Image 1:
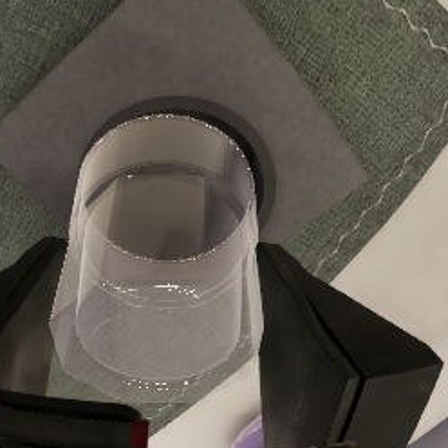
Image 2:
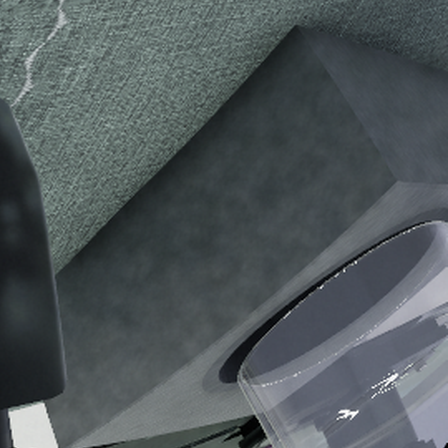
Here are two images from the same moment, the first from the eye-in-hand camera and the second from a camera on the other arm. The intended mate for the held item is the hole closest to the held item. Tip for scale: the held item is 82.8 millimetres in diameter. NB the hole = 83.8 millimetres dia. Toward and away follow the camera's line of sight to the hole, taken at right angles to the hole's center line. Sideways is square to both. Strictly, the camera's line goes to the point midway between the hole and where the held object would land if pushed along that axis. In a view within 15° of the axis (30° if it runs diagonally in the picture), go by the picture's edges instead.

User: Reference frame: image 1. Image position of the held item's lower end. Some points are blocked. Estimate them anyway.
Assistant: (165, 196)
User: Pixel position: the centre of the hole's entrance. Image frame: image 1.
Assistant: (176, 193)
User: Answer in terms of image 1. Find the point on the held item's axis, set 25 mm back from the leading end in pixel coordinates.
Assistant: (164, 228)
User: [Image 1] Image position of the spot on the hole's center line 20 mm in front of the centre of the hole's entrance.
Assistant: (175, 215)
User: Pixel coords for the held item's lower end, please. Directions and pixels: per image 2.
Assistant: (347, 310)
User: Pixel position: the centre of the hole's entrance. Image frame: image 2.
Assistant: (331, 308)
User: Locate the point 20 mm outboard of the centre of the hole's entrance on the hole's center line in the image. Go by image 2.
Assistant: (355, 361)
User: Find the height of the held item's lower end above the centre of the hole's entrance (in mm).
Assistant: 3.4
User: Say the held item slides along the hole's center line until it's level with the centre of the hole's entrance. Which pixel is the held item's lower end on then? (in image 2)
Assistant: (343, 301)
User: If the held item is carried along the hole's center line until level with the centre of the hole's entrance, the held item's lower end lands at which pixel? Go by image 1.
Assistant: (166, 193)
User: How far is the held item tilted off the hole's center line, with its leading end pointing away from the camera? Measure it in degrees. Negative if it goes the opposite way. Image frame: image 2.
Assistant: 4
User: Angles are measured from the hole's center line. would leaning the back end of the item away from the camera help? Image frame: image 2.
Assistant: yes
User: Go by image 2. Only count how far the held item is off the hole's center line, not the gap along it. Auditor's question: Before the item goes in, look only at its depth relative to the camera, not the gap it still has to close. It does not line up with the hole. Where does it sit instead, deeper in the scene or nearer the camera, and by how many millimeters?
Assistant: Deeper in the scene, 1.9 mm
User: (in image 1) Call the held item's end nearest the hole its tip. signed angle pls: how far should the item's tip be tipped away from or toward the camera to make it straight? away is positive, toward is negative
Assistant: +4°
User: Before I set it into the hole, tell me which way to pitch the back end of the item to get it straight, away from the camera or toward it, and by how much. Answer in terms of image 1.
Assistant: Toward the camera by 4°
